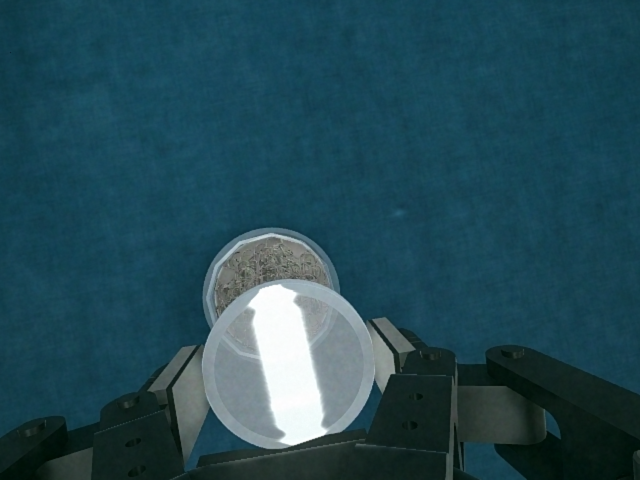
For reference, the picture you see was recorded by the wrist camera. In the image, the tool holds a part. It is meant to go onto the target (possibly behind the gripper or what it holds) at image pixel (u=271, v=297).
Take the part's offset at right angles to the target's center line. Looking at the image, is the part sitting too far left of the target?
No
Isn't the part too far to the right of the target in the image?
Yes
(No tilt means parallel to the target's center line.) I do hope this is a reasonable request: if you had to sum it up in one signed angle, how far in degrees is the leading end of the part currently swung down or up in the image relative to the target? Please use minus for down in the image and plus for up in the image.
+6°
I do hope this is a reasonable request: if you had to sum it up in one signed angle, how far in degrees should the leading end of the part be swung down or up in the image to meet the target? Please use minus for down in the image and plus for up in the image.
-6°
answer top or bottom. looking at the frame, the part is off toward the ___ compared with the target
bottom
